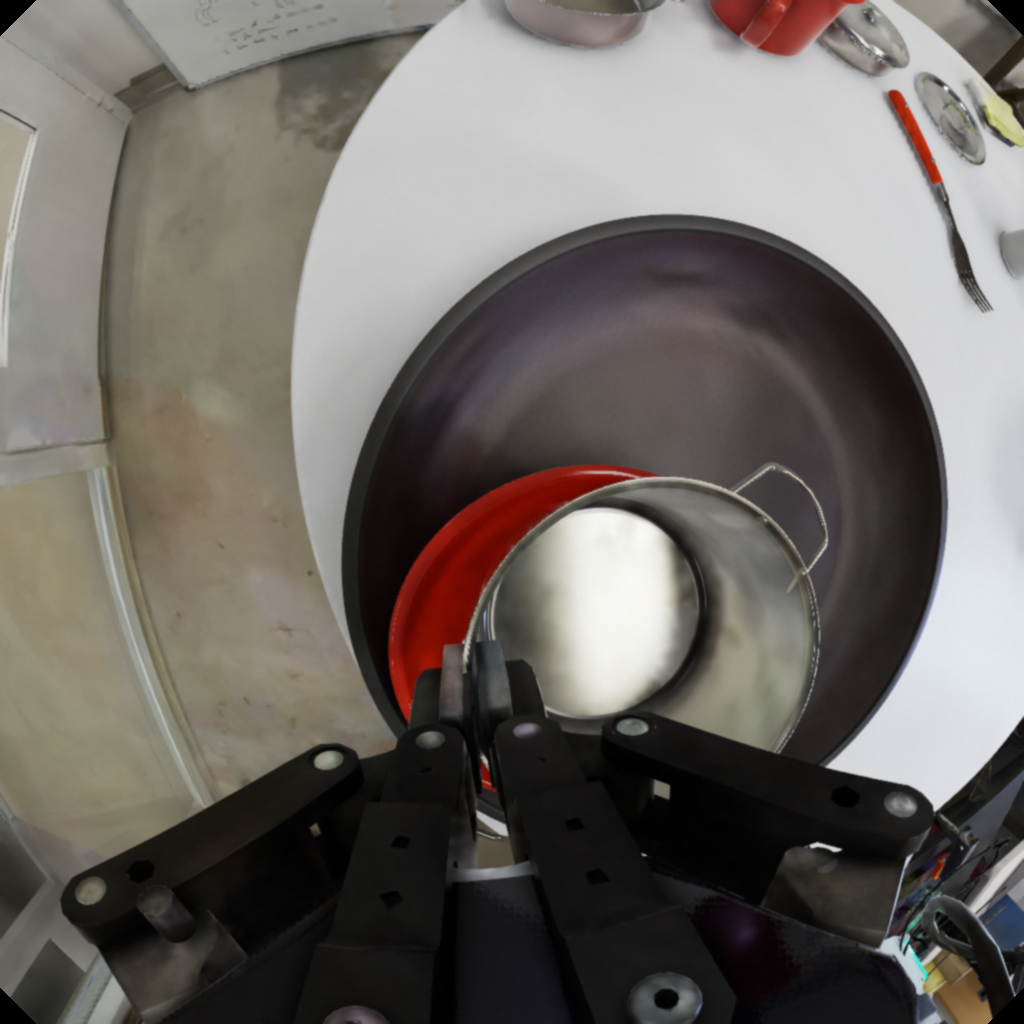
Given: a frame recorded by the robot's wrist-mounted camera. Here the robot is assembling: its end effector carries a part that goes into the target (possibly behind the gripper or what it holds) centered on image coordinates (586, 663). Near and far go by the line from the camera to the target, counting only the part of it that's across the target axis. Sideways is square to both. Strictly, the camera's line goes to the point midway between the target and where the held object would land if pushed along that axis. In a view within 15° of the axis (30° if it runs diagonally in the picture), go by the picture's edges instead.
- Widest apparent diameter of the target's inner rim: 359 px
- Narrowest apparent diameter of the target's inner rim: 308 px
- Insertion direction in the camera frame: [-0.05, -0.18, 0.98]
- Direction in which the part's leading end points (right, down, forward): [-0.04, 0.00, 1.00]
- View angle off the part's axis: 18 degrees
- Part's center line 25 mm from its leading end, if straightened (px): [616, 648]
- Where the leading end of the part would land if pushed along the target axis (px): [593, 606]

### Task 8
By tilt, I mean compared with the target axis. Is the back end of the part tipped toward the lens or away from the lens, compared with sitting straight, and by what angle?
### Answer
Toward the lens, 10°

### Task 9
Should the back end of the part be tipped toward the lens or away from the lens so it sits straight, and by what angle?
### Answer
Away from the lens, 10°

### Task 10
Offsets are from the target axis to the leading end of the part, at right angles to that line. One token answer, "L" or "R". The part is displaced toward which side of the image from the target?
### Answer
R

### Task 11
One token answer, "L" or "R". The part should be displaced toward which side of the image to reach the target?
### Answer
L

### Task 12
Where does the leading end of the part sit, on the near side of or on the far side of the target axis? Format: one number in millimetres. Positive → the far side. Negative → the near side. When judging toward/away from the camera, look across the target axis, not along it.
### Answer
-22.3

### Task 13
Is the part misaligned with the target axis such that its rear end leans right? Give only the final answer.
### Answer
Yes

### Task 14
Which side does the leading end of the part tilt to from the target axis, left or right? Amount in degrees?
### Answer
Left, 4 degrees
